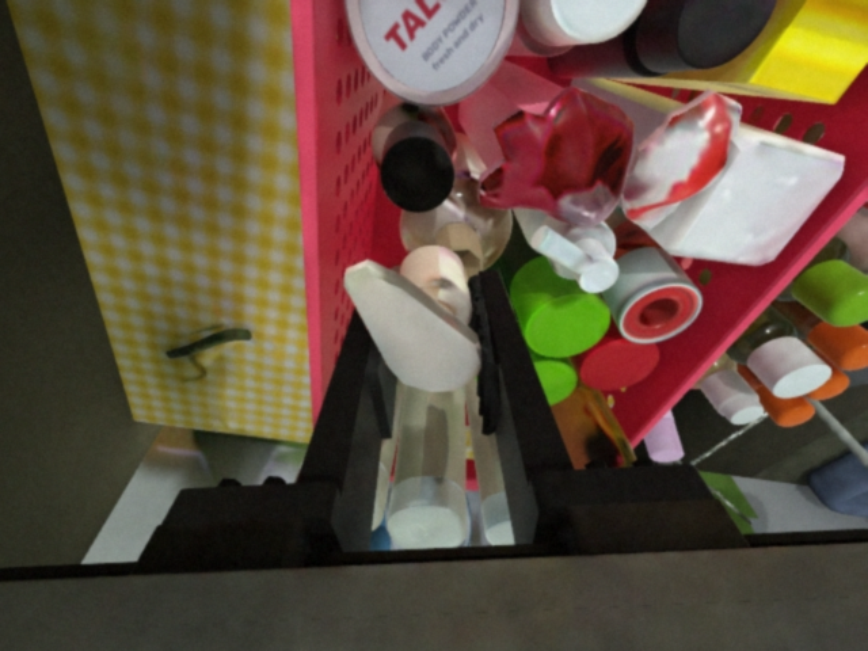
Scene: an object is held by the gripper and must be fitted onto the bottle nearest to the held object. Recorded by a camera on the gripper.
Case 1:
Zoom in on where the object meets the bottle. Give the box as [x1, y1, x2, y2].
[310, 170, 580, 440]
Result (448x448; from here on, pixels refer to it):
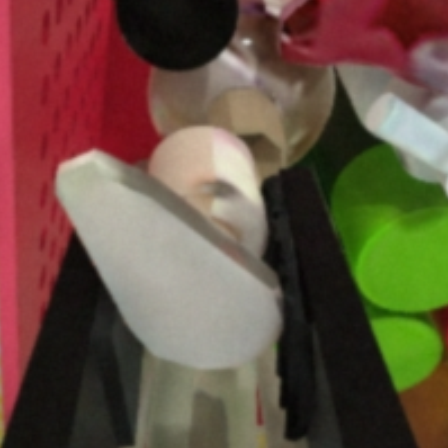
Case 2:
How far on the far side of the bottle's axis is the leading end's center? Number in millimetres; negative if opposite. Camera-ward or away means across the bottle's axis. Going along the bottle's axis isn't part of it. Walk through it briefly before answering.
Leading end at [201, 173], bottle at [249, 161]
Gap along the axis ≈ 16.9 mm
Pushed straight on, it lands at [199, 135]
Its miss has a component of 32.1 px towards the camera
Scale that way ≈ 3.54 px/mm
Offset = 32.1 / 3.54 = 9.1 mm
Final answer: -9.1
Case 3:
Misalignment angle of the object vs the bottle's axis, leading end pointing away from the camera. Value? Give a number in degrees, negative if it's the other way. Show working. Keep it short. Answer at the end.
If it were straight, the object would be seen about 33° from end-on
It's seen about 33° from end-on
Its rear end leans 33 - 33 = 0°
Final answer: 0
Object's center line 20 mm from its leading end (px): [205, 229]
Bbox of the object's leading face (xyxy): [148, 126, 254, 215]
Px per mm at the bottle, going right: 4.0
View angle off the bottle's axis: 32°
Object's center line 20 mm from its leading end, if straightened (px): [204, 229]
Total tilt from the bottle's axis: 1°
